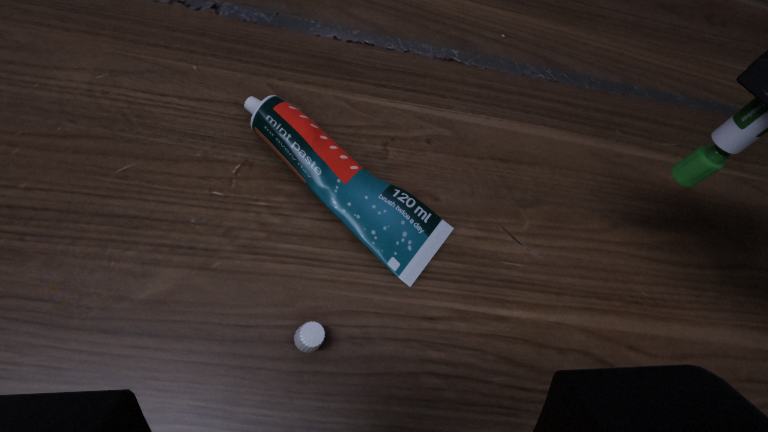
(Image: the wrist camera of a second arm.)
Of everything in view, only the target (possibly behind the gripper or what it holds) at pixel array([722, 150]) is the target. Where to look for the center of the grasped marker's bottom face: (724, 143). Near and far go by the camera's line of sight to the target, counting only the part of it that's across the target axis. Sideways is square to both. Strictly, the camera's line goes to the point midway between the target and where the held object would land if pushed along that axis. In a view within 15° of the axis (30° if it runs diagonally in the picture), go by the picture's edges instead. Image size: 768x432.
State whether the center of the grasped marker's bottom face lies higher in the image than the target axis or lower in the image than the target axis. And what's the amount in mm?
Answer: Higher, 2.4 mm
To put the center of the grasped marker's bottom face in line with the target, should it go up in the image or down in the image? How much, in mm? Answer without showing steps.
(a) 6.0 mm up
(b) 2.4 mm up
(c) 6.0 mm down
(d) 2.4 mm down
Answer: d
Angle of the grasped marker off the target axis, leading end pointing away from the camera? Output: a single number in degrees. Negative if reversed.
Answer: -3.6
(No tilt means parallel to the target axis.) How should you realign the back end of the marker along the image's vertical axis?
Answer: Tilt it down
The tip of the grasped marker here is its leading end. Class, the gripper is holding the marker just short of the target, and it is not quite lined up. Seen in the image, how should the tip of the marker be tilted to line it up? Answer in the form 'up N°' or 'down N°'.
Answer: up 4.0°
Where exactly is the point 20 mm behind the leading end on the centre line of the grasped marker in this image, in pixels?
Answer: (758, 117)
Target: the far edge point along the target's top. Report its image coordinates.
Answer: (727, 146)
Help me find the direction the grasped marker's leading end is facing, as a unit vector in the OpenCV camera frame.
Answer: [-0.22, 0.54, 0.81]
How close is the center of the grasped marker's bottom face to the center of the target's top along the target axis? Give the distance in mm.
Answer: 4.3 mm
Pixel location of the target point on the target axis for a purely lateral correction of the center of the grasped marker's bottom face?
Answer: (729, 145)
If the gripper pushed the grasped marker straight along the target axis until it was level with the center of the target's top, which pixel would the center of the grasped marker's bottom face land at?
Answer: (717, 147)
